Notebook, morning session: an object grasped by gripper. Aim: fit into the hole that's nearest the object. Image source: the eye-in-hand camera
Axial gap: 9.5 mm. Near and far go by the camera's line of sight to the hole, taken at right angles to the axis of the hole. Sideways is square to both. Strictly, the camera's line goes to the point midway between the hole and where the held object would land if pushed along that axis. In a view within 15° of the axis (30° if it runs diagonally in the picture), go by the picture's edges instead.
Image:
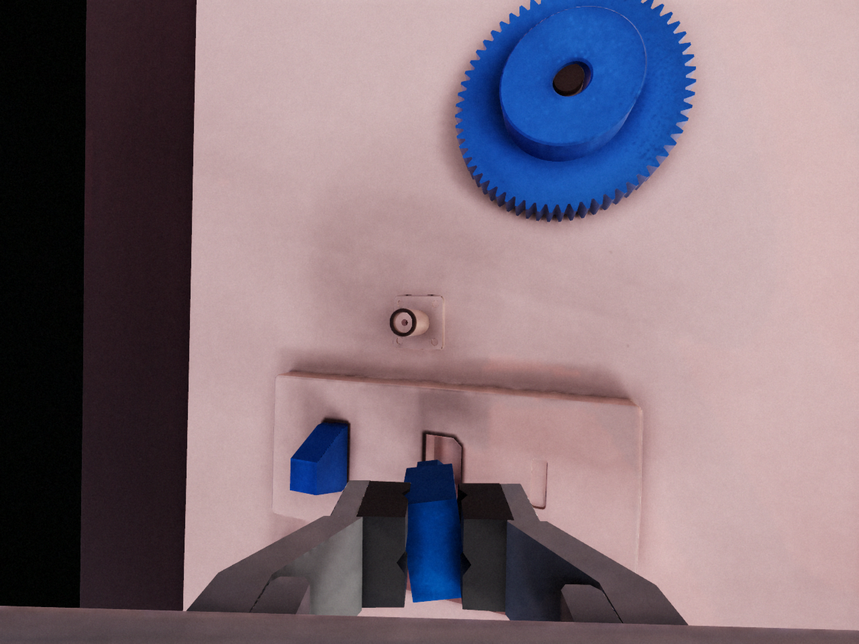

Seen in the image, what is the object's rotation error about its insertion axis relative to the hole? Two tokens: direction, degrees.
anticlockwise 9
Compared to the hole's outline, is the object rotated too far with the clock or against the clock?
against
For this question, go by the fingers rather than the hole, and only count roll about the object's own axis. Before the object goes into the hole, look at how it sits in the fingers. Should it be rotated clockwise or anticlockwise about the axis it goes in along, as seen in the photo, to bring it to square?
It should be rotated clockwise.
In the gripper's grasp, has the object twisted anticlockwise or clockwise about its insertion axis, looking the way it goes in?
Anticlockwise
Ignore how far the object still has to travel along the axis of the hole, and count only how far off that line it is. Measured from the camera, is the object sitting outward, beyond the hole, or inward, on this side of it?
Outward
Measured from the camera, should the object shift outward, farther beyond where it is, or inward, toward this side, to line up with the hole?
Inward
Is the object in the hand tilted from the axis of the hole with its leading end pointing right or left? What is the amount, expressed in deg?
14° left
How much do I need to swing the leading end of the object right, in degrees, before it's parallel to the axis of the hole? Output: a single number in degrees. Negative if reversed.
14
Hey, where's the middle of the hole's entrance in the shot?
x=442, y=468
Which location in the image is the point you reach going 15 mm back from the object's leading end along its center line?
x=434, y=521
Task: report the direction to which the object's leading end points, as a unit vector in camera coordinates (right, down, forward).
[0.02, -0.03, 1.00]
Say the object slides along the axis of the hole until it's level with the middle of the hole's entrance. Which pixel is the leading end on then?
x=442, y=474
